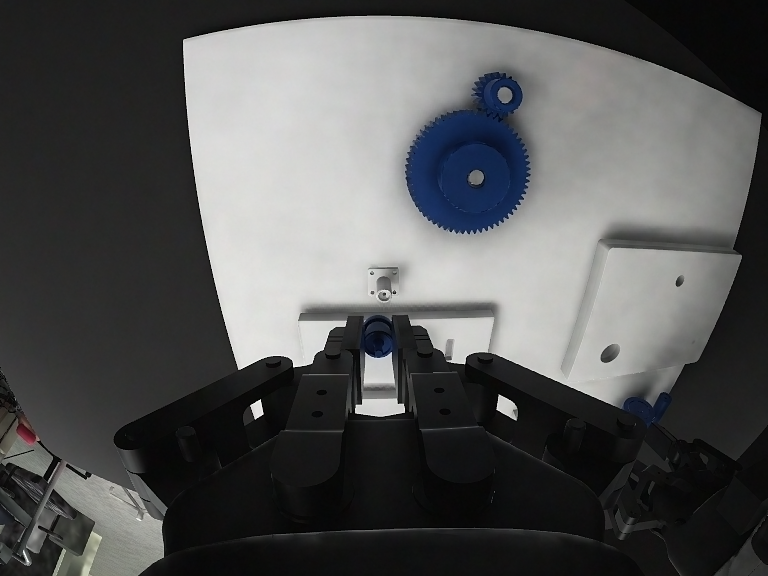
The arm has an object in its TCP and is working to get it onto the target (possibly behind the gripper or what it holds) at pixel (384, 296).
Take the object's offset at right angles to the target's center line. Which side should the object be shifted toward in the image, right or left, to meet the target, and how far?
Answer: Right, 4 mm

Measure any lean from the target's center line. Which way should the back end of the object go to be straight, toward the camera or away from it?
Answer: Away from the camera, by 9°.

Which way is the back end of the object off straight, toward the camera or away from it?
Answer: Toward the camera, by 9°.

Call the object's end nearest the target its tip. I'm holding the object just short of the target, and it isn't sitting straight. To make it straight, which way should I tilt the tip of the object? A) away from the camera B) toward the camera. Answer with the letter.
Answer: B
